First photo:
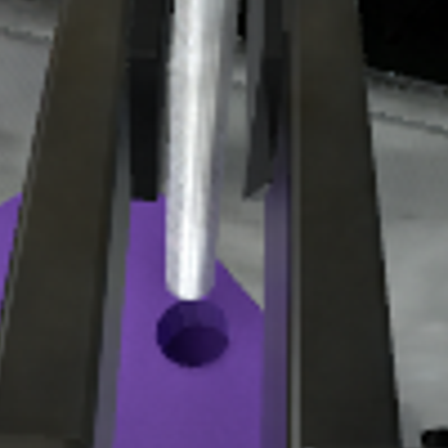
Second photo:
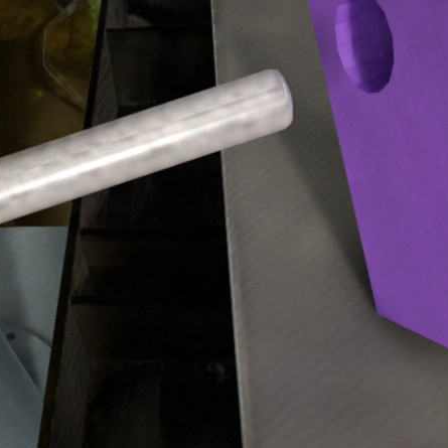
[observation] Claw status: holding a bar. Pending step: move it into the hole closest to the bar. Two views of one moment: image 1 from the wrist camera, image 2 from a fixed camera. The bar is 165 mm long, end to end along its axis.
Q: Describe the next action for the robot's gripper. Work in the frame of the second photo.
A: Tilt the bar's tail end 8 degrees towards the camera, pivoting on its leading end. Move the bar 4 mm up in the image and 4 mm towards the camera. Then slide it straight in.
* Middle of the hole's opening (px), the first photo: (193, 332)
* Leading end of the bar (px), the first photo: (189, 282)
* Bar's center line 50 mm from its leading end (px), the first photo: (201, 121)
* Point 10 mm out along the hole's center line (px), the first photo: (188, 311)
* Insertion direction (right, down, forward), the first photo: [0.04, 0.66, 0.75]
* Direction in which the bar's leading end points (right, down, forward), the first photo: [-0.09, 0.71, 0.70]
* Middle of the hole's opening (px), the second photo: (362, 43)
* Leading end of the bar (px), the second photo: (285, 96)
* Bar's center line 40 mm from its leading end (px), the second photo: (31, 177)
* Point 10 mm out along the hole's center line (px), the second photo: (302, 64)
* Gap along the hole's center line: 12 mm
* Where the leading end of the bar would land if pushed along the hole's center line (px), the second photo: (356, 70)
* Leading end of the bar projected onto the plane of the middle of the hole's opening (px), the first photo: (195, 309)

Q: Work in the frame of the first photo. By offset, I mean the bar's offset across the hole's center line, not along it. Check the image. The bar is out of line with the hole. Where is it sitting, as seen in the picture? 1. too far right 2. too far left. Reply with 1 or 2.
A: 1

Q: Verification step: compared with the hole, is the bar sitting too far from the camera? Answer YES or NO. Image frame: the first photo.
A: YES

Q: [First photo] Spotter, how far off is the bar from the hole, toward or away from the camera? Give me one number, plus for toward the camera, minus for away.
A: -5 mm

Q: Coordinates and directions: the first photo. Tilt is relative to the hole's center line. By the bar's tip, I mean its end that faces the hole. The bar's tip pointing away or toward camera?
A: toward

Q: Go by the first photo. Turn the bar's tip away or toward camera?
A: away
